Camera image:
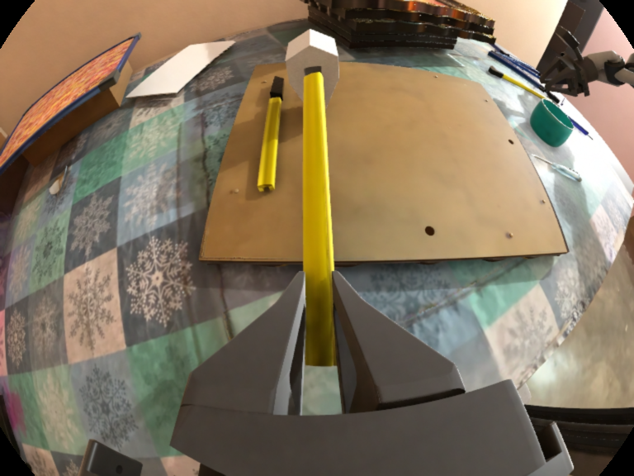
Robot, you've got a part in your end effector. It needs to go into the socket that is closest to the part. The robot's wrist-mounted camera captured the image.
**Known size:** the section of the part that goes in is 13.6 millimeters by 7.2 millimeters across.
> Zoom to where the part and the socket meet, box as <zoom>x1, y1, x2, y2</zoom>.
<zoom>260, 30, 370, 140</zoom>
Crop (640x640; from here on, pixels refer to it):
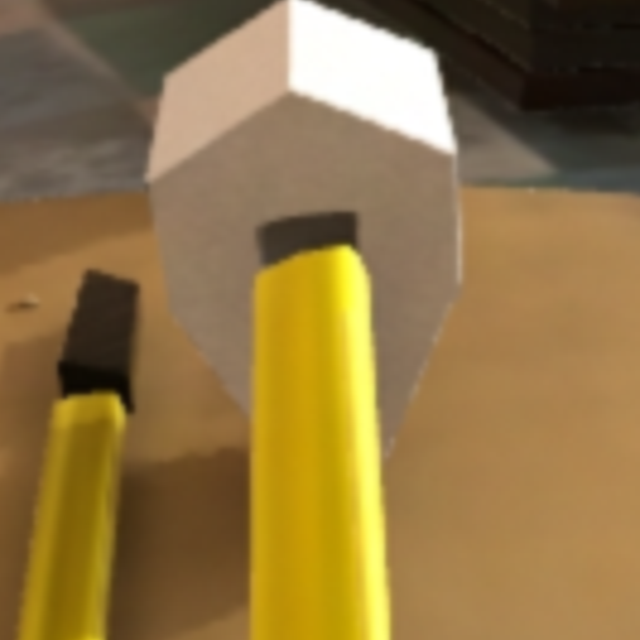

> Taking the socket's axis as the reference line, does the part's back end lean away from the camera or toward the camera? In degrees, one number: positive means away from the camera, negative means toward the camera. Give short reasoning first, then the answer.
Leading end at (308, 274)
50 mm back along its center line: (316, 561)
If it were straight, that would be at (313, 506)
The difference has a component of 58.6 px away from the camera
At about 7.51 px/mm, that's 58.6 / 7.51 = 7.8 mm
Its back end leans asin(7.8 / 50) = 9° that way, so its leading end points toward the camera
=> 9

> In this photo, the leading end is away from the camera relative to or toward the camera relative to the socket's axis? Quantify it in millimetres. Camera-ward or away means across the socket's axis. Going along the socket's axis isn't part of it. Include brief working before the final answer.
Leading end at (308, 274), socket at (308, 238)
Gap along the axis ≈ 26.8 mm
Pushed straight in, it lands at (307, 188)
Its miss has a component of 50.5 px toward the camera
Scale that way ≈ 6.06 px/mm
Offset = 50.5 / 6.06 = 8.3 mm
=> Toward, 8.3 mm

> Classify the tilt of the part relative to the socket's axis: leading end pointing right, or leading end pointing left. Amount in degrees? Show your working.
Leading end at (308, 274)
50 mm back along its center line: (316, 561)
If it were straight, that would be at (313, 506)
The difference has a component of 2.1 px right
At about 9.92 px/mm, that's 2.1 / 9.92 = 0.2 mm
Its back end leans asin(0.2 / 50) = 0° that way
=> 0°

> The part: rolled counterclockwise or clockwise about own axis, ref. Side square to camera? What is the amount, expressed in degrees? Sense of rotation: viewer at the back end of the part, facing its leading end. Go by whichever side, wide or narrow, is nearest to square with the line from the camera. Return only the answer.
Counterclockwise, 21°

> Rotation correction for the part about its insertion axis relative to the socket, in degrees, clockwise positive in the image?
+17
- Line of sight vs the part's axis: 37°
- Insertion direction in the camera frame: [-0.02, -0.90, 0.43]
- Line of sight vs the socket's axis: 27°
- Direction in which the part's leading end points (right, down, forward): [-0.02, -0.96, 0.28]
